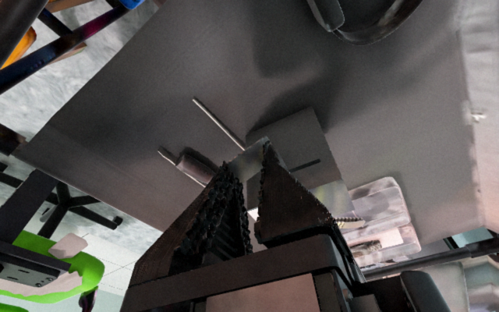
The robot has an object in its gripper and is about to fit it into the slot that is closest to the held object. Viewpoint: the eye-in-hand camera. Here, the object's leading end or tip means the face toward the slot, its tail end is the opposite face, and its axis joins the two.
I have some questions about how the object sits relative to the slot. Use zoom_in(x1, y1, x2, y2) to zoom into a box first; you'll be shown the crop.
zoom_in(180, 130, 350, 300)
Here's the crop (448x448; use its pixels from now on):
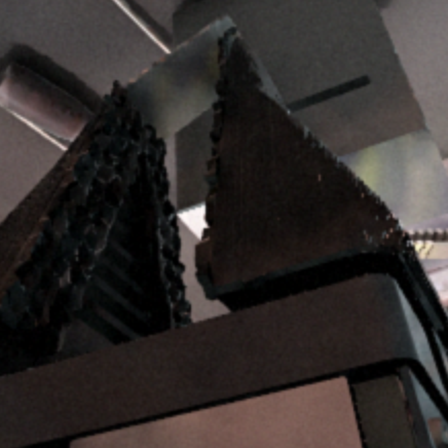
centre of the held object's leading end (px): [209, 106]
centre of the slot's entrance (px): [310, 100]
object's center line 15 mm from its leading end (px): [180, 66]
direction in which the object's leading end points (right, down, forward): [0.47, 0.64, 0.61]

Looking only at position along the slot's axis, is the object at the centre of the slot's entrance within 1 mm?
no
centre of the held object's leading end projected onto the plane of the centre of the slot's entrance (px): [242, 151]

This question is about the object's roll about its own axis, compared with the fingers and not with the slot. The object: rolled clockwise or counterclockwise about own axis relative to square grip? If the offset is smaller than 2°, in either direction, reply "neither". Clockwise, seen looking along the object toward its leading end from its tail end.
counterclockwise

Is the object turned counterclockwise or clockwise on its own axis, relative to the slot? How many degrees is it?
22° counterclockwise

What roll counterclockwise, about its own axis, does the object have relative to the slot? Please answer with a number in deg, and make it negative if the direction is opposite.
22

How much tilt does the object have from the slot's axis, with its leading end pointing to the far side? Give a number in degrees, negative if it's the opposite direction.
1

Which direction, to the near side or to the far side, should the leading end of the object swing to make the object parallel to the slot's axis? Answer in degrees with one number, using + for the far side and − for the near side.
-1

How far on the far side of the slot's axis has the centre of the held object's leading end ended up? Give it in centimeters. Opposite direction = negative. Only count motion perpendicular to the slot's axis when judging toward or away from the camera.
-0.25

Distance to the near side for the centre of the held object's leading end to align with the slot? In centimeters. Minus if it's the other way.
-0.25
